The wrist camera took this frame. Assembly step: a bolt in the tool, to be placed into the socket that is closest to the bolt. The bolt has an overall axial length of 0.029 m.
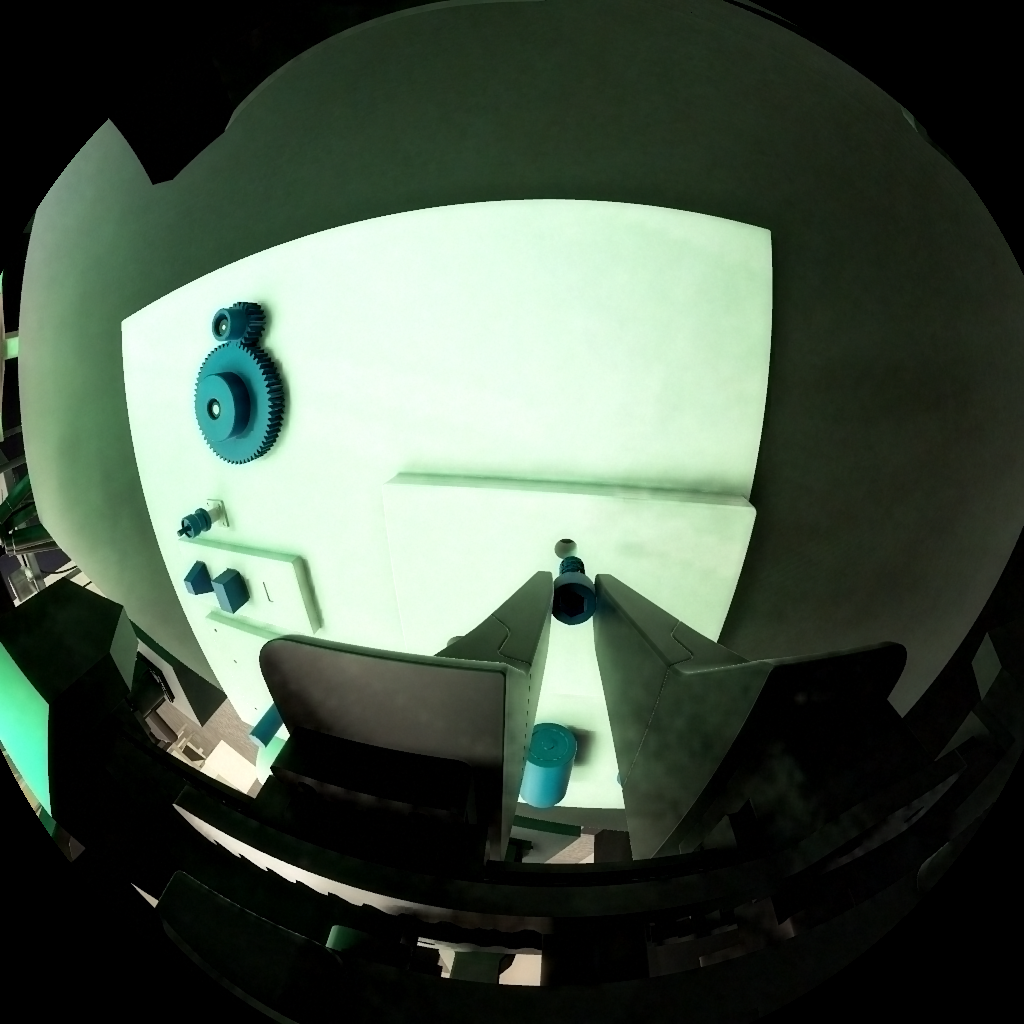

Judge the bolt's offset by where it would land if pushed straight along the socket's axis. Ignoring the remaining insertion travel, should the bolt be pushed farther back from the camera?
Yes.
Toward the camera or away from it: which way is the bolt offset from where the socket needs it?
Toward
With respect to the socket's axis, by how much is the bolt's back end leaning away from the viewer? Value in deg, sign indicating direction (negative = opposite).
-8.7
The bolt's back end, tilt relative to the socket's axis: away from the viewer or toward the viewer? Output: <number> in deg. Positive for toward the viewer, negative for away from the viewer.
8.7
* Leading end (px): [571, 567]
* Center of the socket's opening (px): [566, 549]
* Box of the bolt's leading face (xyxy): [559, 555, 584, 578]
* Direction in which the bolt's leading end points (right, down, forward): [0.14, -0.23, 0.96]
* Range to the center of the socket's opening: 15.0 cm
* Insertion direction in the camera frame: [0.15, -0.38, 0.91]
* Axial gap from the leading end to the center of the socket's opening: 0.0212 m
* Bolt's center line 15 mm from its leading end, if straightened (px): [571, 592]
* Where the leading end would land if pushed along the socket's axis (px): [572, 539]
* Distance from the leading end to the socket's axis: 0.0051 m
